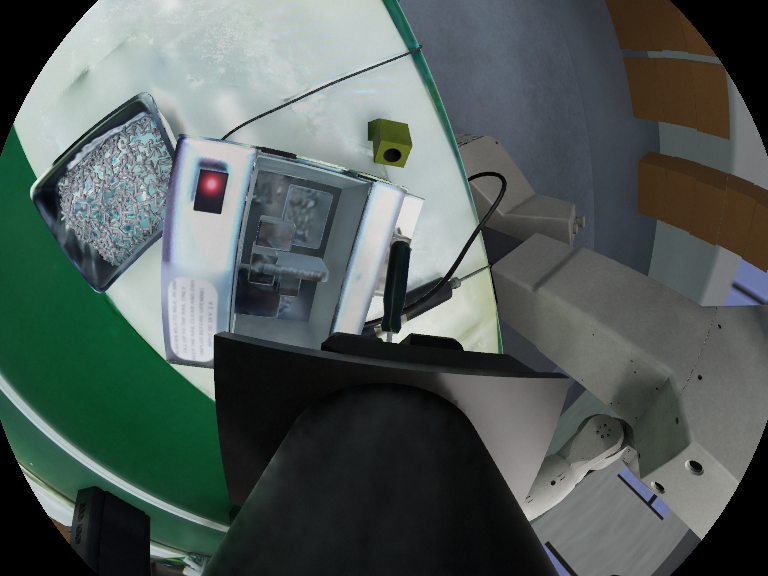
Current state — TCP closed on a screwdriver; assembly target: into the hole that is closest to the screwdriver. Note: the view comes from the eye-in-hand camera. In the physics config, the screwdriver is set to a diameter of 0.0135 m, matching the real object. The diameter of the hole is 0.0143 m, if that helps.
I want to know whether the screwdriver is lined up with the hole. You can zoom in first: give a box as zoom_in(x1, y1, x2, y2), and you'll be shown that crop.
zoom_in(330, 100, 540, 310)
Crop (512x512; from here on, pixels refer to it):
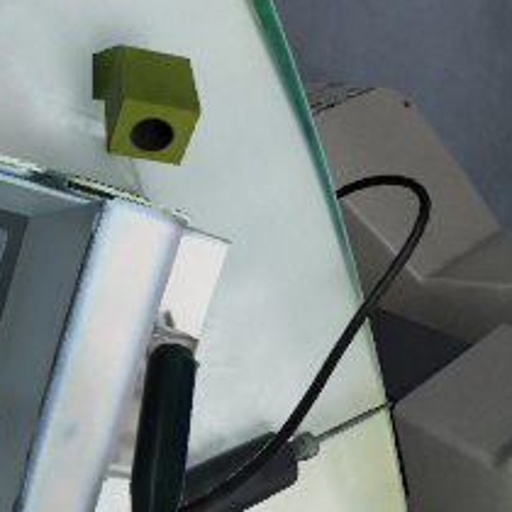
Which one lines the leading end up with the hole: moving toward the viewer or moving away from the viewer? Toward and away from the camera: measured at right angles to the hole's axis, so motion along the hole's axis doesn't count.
toward
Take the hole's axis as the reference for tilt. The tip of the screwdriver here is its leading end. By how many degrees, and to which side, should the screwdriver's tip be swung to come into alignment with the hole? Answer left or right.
10.9 degrees, left
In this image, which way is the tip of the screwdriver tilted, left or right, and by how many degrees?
Right, 10.9 degrees
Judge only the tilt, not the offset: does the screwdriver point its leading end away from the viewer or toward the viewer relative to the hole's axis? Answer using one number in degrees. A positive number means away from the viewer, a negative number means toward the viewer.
-7.6
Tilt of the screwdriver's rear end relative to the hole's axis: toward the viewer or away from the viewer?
away
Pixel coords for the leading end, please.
(173, 348)
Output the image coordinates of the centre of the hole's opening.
(152, 135)
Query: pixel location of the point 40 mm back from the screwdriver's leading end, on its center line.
(156, 490)
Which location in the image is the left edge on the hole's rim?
(131, 137)
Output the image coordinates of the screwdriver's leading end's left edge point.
(151, 346)
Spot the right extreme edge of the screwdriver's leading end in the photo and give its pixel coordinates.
(194, 349)
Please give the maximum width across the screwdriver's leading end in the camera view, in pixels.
43 px
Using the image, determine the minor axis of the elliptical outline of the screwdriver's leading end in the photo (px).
19 px
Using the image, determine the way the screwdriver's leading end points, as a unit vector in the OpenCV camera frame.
[0.13, -0.95, 0.29]
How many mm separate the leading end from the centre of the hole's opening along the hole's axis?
90 mm
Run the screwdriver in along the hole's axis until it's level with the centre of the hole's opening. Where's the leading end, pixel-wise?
(151, 142)
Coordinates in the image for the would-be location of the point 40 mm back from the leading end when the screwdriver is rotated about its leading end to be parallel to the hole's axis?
(185, 483)
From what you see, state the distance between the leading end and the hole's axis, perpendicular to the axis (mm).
3 mm
